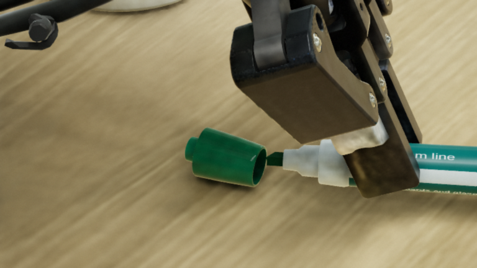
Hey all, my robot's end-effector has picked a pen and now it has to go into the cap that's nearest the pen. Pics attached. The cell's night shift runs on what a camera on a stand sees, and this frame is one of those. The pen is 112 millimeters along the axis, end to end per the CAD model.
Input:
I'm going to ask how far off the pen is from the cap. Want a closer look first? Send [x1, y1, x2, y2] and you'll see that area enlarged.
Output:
[200, 80, 350, 230]
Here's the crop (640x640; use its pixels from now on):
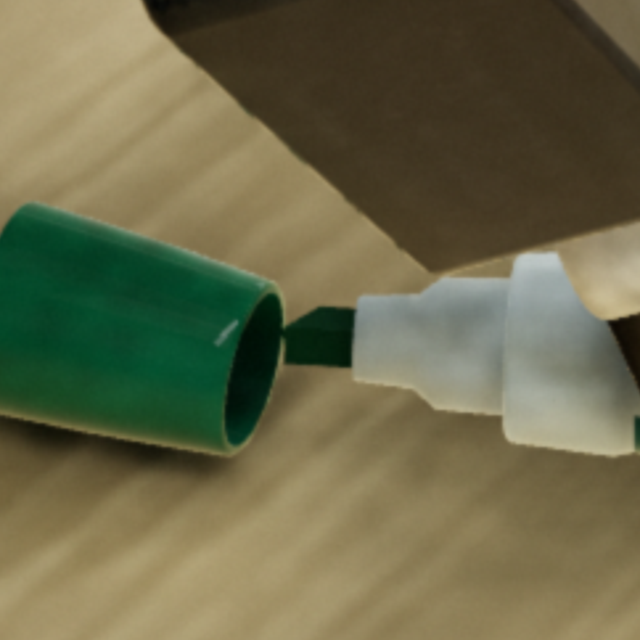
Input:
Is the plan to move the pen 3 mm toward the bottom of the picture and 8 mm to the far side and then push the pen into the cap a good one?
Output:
Not yet. Swing the pen's rear end 11.0° toward the bottom of the picture and 9.9° to the near side, pivoting on its leading end. Then make that move, and guide it straight in.
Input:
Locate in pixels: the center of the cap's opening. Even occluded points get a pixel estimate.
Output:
(253, 369)
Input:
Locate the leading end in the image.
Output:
(285, 338)
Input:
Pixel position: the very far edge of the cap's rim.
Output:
(274, 374)
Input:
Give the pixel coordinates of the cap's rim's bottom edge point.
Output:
(233, 445)
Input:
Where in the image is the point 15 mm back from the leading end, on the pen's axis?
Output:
(461, 349)
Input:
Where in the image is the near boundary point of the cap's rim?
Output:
(232, 364)
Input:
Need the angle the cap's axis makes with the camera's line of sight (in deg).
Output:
73.9
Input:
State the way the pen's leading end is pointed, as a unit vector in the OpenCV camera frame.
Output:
[-0.99, -0.06, 0.12]
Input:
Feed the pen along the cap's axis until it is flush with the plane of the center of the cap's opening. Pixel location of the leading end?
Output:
(238, 326)
